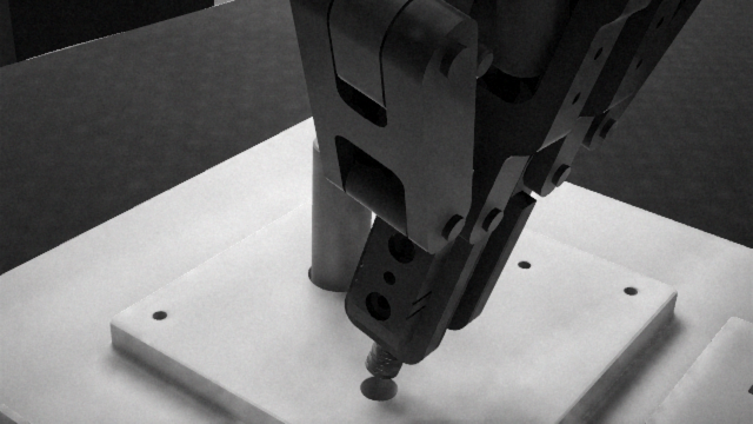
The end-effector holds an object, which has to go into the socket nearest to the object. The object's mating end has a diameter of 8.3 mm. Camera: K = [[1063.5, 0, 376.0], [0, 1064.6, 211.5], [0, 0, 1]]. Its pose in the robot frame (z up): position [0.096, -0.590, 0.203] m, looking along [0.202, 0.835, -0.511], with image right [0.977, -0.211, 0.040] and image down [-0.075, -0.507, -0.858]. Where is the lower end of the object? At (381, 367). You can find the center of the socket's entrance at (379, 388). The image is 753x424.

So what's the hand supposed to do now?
Swing the object's tail end 16° left and 5° away from the camera, pivoting on its bottom. Then slide it straight in.
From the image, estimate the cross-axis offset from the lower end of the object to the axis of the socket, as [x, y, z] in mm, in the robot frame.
[-0.3, 0.2, 0.0]
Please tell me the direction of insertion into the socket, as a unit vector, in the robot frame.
[0.00, 0.00, -1.00]
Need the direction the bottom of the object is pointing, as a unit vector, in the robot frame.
[-0.25, 0.15, -0.96]
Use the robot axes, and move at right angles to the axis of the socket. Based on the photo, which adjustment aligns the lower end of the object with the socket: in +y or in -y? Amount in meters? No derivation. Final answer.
0.0002 m +y
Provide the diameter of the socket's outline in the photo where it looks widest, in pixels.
37
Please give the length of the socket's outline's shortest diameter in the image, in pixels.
24
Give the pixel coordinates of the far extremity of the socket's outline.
(380, 376)
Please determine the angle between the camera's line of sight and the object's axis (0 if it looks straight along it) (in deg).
48
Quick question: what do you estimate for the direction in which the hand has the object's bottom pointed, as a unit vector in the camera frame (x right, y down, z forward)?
[-0.31, 0.77, 0.56]
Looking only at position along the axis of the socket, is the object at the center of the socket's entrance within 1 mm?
No
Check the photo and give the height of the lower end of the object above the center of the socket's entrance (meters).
0.0065
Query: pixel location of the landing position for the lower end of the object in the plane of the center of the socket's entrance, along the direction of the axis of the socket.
(380, 388)
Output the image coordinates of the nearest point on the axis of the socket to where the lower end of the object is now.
(380, 366)
